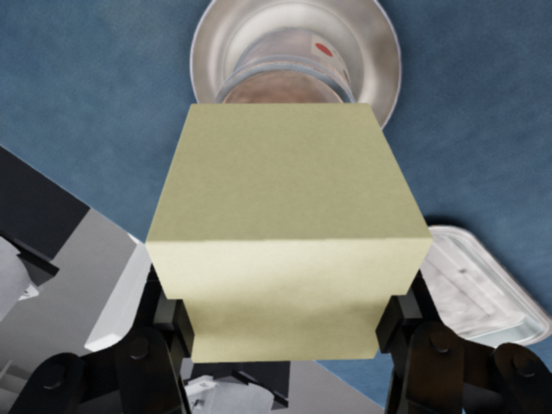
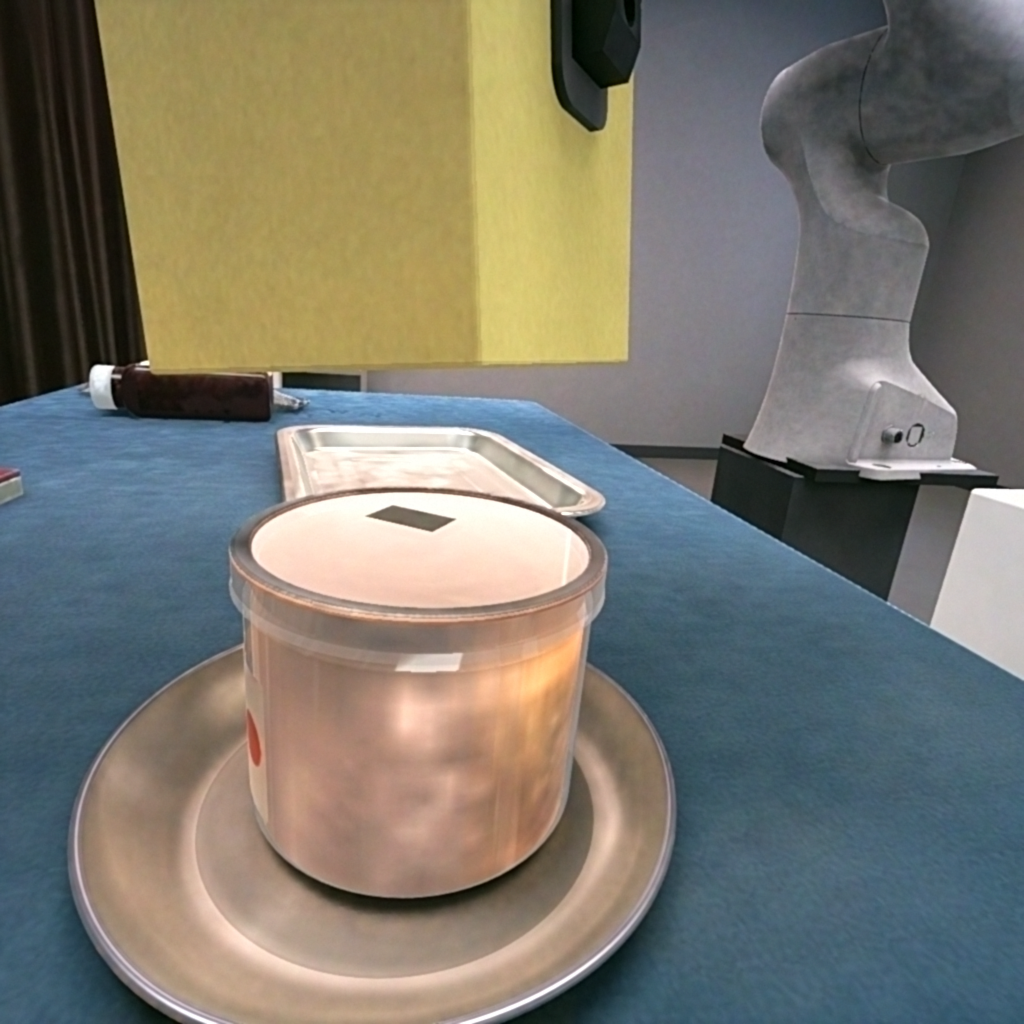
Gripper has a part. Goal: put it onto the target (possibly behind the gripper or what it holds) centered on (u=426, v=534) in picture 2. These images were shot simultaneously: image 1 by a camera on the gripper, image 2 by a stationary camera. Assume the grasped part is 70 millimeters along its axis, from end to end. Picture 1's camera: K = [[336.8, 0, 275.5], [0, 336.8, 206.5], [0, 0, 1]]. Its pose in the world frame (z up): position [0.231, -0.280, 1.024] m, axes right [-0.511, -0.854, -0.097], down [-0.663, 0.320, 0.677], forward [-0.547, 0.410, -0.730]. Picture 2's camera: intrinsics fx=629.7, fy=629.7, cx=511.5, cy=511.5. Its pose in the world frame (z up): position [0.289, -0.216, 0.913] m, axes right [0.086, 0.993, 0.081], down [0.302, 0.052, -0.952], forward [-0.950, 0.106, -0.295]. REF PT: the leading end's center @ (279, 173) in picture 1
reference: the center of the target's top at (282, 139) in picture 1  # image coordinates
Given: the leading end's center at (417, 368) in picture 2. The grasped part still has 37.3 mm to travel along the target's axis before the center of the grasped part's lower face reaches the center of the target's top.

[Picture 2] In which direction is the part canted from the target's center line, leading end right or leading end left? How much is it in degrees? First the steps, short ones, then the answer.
Leading end at (417, 368)
50 mm back along its center line: (402, 95)
If it were straight, that would be at (427, 89)
The difference has a component of 25.7 px left
At about 5.51 px/mm, that's 25.7 / 5.51 = 4.7 mm
Its back end leans asin(4.7 / 50) = 5° that way, so its leading end points right
So: right, 5°
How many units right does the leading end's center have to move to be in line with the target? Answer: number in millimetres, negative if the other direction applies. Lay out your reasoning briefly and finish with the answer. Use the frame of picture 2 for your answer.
Leading end at (417, 368), target at (426, 534)
Gap along the axis ≈ 37.3 mm
Pushed straight on, it lands at (410, 538)
Its miss has a component of 15.8 px left
Scale that way ≈ 4.47 px/mm
Offset = 15.8 / 4.47 = 3.5 mm
So: 3.5
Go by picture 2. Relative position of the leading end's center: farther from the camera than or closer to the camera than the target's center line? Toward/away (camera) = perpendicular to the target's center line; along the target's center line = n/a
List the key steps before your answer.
Picture 2: leading end at (417, 368), target at (426, 534)
Picture 1: leading end at (279, 173), target at (282, 139)
Let g be the gap along the axis, d the offset away from picture 2's camera, and s the offset to the right in picture 2
s ≈ -3.5 mm
In picture 2 it looks 34.1 mm out along the axis: 0.94 g + 0.34 d = 34.1
In picture 1 it looks 0.7 mm across the axis (right is positive): 0.64 d - 0.77 s = 0.7
Solving: g = 37.4 mm, d = -3.1 mm
So: closer
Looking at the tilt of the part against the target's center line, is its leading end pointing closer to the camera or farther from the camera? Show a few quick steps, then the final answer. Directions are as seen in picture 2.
If it were straight, the part would be seen about 85° from end-on
It's seen about 90° from end-on
Its back end leans 90 - 85 = 5° farther from the camera, so its leading end points closer to the camera
So: closer
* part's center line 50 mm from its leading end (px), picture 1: (283, 262)
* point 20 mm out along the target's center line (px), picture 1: (279, 160)
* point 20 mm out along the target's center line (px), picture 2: (430, 448)
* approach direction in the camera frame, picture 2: [-0.08, 0.95, 0.30]
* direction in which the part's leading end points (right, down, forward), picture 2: [0.02, 0.97, 0.23]
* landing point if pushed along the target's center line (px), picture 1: (285, 132)
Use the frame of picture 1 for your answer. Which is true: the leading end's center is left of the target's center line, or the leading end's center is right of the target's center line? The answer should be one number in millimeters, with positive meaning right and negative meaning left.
0.7
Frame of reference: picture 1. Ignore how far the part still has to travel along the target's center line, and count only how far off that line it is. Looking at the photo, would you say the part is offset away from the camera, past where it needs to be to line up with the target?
No
